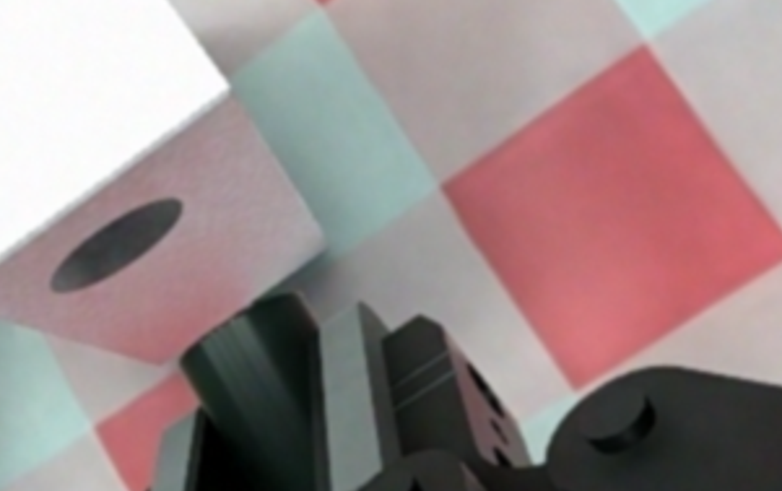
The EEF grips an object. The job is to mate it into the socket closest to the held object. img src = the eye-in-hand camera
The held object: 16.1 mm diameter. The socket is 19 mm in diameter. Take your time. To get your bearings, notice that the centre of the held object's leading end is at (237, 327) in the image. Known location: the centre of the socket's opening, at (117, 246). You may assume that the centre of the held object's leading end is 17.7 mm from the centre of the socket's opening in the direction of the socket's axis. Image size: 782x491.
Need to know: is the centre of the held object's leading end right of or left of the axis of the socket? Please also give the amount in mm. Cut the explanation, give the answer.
6.4 mm right
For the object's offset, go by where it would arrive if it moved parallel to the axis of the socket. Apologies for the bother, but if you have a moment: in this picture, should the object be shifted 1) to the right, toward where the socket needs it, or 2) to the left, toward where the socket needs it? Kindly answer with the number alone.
2
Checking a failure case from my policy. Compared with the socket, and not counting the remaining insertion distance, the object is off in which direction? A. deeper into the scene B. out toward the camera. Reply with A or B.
B
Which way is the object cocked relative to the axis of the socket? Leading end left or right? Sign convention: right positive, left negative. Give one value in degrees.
4
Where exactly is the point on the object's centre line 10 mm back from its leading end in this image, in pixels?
(283, 403)
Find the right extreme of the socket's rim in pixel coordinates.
(182, 203)
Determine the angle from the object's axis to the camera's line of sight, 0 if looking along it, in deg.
80
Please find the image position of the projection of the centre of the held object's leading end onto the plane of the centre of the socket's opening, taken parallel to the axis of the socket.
(153, 204)
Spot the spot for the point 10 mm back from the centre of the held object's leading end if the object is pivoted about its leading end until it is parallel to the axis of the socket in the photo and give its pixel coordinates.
(288, 400)
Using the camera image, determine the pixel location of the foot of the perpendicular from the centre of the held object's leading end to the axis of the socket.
(197, 366)
